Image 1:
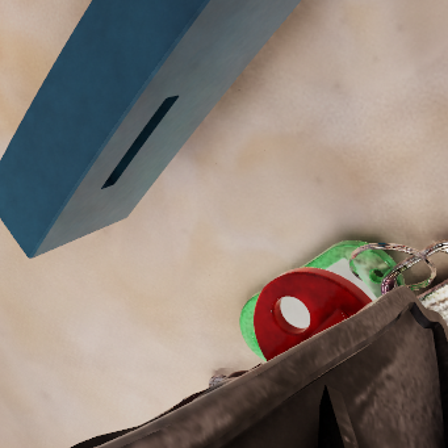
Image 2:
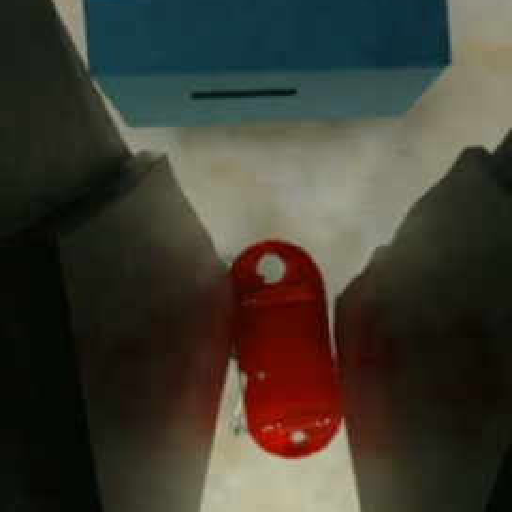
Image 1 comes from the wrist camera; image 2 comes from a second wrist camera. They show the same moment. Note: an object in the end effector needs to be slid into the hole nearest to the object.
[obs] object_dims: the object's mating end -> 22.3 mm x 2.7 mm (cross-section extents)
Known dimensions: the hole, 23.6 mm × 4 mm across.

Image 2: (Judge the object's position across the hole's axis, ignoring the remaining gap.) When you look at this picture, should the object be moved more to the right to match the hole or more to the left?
left
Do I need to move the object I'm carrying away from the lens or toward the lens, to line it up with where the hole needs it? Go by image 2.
I need to move it away from the lens.
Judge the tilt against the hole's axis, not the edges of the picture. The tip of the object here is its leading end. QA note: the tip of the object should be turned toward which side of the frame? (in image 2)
Right
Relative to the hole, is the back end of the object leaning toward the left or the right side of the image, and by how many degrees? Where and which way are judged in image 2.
Toward the right side, 5 degrees
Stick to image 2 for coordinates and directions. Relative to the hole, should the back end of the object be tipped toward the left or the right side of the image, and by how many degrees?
Toward the left side, 5 degrees
